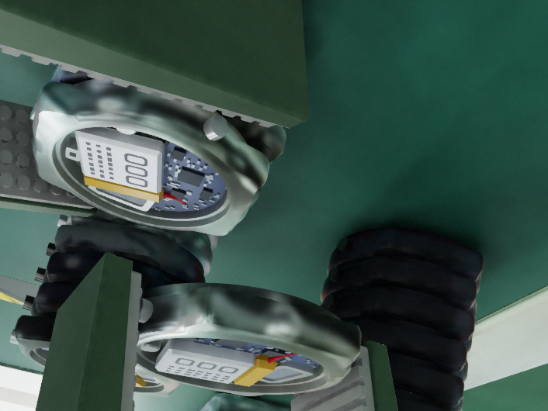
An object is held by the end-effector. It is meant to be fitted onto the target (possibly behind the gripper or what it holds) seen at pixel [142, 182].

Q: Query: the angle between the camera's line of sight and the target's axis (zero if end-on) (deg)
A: 63°
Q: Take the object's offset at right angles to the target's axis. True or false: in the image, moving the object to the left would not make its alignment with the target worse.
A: True
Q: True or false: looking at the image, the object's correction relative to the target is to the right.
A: False
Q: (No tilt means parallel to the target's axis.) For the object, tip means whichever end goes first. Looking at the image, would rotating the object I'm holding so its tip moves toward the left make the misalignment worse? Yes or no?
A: Yes
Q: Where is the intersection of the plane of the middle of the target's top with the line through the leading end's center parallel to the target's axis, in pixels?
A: (260, 211)
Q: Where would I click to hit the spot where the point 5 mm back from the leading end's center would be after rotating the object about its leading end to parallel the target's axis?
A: (230, 345)
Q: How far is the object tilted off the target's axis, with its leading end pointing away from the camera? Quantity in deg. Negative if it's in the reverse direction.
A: 1
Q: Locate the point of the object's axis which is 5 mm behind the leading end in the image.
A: (233, 346)
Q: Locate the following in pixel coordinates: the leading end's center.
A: (235, 321)
